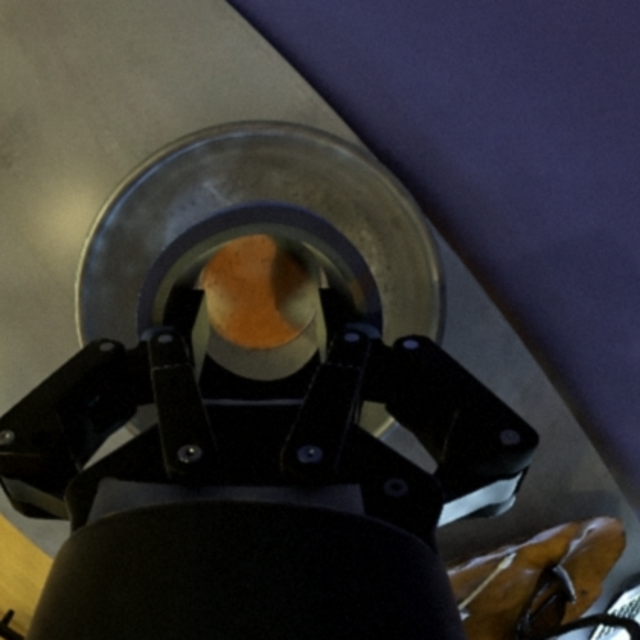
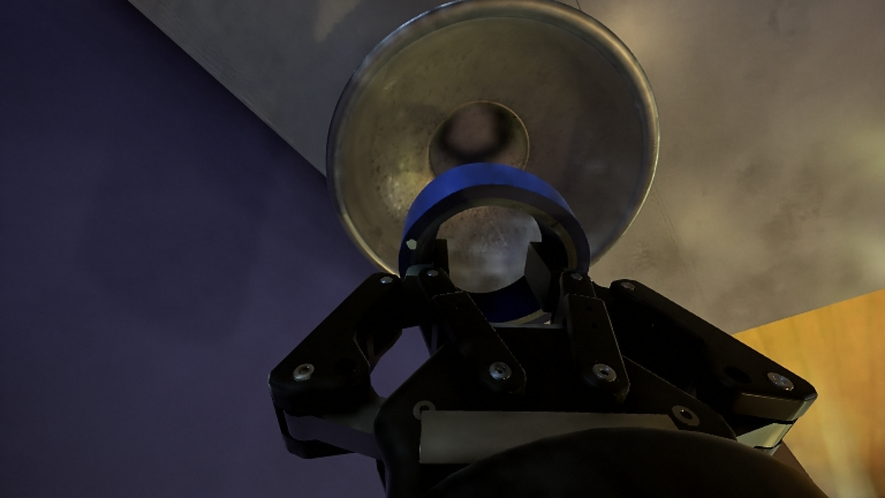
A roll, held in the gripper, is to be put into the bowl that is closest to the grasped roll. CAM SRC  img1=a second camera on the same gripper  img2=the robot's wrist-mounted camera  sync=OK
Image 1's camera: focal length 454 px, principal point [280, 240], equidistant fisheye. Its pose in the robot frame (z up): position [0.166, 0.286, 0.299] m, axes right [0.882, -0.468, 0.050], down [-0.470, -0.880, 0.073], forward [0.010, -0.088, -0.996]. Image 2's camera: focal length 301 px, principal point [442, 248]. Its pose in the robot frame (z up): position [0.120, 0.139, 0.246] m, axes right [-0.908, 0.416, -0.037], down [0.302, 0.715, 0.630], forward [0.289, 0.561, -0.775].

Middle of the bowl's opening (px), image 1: [262, 319]
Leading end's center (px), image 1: [261, 314]
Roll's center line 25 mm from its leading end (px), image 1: [264, 335]
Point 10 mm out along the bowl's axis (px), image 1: [262, 324]
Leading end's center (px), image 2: [486, 245]
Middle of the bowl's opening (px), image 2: [484, 200]
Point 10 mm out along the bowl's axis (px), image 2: [485, 208]
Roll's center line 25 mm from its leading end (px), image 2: [489, 273]
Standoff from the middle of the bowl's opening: 33.6 mm
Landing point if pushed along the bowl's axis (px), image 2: [482, 213]
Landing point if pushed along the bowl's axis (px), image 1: [261, 299]
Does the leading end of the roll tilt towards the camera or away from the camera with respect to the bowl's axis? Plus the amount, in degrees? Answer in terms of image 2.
Away, 5.2°
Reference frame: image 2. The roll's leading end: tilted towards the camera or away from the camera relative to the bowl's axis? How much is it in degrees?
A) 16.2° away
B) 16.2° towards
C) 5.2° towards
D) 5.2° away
D
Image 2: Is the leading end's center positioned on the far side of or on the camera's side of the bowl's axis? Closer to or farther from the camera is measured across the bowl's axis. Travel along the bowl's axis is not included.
Far side
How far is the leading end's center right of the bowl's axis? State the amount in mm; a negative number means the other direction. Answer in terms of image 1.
-0.3
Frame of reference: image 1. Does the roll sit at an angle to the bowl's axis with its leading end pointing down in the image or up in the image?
Up
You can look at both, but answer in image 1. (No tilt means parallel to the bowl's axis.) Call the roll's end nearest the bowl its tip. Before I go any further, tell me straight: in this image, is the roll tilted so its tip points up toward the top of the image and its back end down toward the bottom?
Yes
